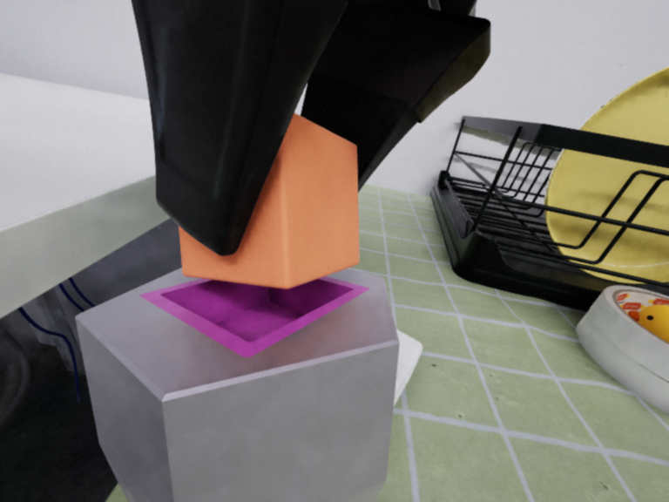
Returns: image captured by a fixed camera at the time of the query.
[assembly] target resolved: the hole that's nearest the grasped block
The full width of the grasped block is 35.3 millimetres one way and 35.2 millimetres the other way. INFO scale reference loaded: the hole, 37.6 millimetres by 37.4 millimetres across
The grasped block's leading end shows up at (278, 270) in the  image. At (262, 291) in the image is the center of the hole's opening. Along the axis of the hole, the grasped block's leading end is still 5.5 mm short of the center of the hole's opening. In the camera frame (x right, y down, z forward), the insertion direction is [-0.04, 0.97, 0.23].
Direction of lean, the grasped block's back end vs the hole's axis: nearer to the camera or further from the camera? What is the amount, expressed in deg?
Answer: Further, 8°
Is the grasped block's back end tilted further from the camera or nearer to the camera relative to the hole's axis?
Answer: Further
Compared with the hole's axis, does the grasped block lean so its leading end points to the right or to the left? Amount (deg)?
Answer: Right, 2°
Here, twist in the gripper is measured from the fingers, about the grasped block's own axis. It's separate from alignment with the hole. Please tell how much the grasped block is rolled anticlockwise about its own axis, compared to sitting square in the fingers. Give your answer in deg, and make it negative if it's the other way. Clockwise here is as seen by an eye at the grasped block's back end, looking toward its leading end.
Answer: 0
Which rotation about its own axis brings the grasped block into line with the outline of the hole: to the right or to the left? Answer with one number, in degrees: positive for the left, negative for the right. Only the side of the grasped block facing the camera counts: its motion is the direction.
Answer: 6
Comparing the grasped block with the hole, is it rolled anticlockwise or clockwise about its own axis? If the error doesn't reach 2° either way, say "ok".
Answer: Anticlockwise
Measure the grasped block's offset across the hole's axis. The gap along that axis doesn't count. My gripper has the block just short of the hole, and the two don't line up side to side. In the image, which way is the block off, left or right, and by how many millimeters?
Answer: Right, 4 mm
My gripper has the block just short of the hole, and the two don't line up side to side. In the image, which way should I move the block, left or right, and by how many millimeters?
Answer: Left, 4 mm
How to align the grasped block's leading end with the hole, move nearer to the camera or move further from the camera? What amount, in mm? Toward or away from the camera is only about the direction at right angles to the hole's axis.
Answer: Nearer, 1 mm
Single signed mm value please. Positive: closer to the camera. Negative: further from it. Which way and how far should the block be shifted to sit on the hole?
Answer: 1
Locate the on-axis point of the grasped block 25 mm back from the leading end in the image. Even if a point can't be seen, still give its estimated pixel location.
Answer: (274, 180)
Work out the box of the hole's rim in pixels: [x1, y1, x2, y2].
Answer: [158, 265, 354, 343]
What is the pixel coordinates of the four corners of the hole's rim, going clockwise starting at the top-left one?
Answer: (158, 294), (268, 265), (354, 288), (250, 343)
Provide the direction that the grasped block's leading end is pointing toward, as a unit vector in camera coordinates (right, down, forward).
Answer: [0.02, 0.99, 0.11]
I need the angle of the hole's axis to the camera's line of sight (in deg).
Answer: 69°
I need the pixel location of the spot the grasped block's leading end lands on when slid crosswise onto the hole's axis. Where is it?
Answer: (261, 272)
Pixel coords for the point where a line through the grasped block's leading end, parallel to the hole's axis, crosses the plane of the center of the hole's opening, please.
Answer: (278, 288)
